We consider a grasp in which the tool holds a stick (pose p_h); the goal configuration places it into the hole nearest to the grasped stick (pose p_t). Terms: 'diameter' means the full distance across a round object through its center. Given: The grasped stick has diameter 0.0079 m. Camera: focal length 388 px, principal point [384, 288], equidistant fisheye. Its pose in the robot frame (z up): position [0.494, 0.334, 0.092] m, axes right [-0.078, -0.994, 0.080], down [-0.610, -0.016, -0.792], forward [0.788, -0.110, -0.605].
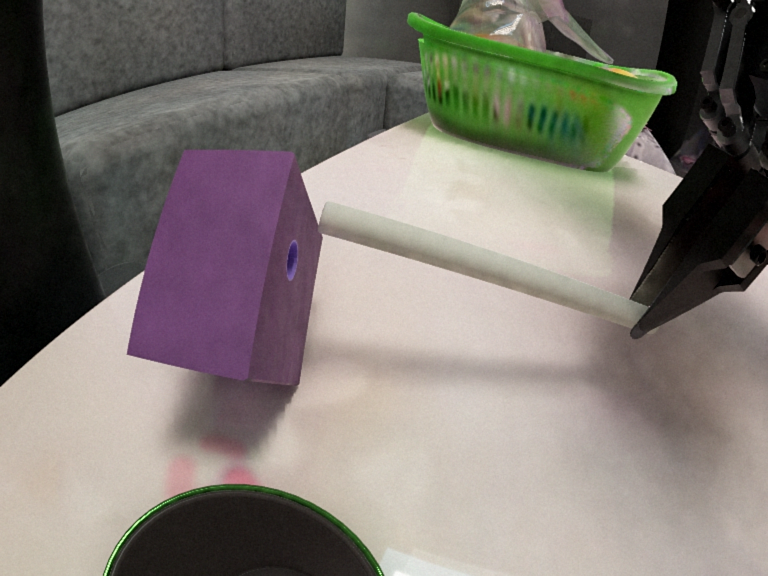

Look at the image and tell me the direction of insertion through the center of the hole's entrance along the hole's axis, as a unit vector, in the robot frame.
[0.16, 0.99, 0.00]

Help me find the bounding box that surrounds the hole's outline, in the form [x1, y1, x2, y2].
[287, 241, 297, 279]

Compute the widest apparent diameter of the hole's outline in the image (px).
38 px

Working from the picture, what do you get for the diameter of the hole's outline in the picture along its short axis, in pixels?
10 px

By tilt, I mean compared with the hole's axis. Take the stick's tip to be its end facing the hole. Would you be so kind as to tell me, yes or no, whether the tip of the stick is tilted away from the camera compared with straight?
No

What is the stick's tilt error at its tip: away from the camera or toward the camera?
The tip is off by 6° toward the camera.

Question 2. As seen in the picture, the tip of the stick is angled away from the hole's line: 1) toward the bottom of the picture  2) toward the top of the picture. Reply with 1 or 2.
2

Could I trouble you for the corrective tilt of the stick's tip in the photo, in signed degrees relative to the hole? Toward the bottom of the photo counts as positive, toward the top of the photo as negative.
+10°

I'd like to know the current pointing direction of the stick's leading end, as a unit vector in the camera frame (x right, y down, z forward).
[-0.96, -0.27, -0.11]

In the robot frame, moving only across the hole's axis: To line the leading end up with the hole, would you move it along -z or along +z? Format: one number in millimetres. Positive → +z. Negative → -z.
-7.5

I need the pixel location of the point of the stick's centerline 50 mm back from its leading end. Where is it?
[513, 273]

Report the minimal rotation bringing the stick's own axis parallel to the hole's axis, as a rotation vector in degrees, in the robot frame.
[-11, 2, 0]

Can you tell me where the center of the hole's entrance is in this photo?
[292, 260]

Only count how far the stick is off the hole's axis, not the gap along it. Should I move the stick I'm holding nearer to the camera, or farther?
I should move it nearer.

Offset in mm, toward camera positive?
-3.7 mm

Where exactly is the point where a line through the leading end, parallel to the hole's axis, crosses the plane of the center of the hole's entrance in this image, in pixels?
[301, 214]

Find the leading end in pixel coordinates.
[322, 216]
